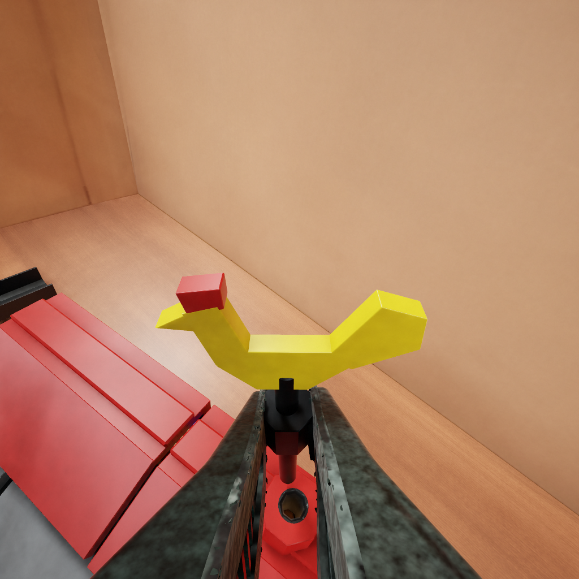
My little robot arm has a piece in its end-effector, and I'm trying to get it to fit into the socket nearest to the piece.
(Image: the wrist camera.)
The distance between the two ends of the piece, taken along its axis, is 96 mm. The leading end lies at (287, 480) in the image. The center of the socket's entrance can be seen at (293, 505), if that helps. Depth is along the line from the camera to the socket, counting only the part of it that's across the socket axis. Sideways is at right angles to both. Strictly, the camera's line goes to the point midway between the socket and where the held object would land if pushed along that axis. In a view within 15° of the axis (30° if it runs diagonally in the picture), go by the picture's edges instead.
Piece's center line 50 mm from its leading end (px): (287, 412)
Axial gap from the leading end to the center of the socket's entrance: 2.8 mm
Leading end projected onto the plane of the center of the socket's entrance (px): (287, 483)
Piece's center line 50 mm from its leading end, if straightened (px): (310, 415)

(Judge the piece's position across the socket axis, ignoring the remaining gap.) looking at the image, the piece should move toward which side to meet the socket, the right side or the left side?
the right side

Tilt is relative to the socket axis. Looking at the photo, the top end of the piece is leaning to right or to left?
left

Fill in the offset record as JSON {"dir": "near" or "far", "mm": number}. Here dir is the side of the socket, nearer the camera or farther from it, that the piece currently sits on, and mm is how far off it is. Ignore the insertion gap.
{"dir": "far", "mm": 5.5}

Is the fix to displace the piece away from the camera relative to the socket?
No
